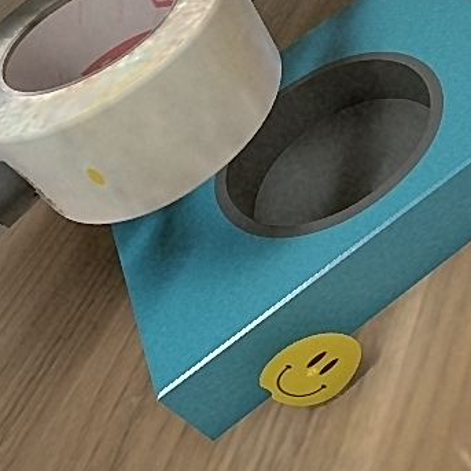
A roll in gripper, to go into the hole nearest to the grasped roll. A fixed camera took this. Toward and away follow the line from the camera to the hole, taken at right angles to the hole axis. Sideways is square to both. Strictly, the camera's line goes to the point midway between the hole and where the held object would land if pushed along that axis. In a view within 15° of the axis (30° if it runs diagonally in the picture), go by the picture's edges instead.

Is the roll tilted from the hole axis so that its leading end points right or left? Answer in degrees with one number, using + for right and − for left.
-2

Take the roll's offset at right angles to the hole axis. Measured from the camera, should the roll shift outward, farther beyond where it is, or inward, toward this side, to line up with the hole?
Outward

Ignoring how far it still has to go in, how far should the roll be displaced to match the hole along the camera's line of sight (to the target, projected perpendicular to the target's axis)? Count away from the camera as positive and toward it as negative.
+7.4 mm

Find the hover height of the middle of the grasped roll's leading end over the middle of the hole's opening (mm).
38.8 mm

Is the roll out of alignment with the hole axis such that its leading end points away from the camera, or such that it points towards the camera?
Away

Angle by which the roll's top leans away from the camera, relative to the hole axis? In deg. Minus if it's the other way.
-7

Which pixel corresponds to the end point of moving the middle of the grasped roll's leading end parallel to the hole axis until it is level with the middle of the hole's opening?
(243, 210)

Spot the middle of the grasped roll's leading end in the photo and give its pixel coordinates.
(162, 113)

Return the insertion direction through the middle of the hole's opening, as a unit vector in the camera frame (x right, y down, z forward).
[0.40, 0.68, 0.62]

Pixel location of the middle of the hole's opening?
(325, 134)
